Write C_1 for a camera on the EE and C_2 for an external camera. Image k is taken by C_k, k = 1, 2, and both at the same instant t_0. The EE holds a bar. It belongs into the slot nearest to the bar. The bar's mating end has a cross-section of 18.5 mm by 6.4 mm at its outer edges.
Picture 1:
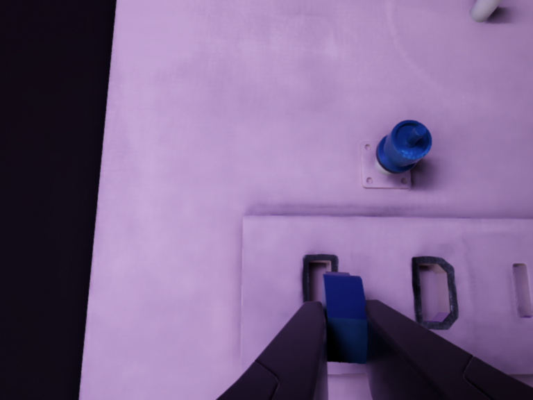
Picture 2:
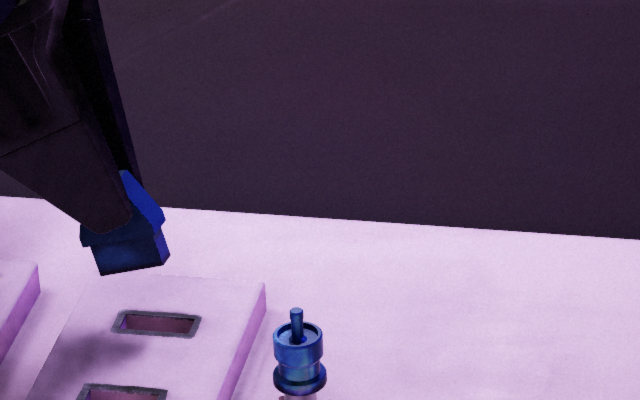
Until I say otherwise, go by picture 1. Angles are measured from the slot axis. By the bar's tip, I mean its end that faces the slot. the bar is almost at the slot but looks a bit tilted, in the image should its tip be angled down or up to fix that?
its tip should be angled down.

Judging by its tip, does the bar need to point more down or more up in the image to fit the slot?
down

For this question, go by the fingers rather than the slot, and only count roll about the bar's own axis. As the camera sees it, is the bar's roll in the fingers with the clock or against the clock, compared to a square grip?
with the clock

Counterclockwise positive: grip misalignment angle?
-6°

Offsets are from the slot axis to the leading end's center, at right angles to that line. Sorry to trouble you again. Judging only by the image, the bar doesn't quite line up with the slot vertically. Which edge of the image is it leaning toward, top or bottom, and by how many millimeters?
Bottom, 4.2 mm

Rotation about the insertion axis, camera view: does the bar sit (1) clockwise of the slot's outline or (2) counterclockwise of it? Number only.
1

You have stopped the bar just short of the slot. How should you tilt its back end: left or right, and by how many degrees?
Right, 6°

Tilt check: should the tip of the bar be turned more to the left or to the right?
left

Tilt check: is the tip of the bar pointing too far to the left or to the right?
right

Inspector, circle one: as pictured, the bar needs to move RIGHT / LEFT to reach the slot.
Left

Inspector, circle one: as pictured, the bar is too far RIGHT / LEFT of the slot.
Right
